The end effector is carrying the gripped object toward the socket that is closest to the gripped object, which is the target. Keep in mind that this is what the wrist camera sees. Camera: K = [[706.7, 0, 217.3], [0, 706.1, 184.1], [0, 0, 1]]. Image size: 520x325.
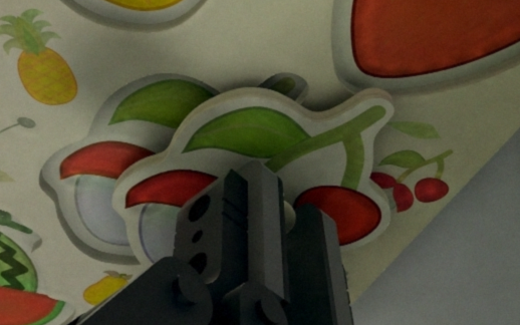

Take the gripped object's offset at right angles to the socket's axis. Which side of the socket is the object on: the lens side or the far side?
the lens side
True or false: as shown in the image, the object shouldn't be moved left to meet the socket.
False
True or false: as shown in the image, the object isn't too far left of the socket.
True
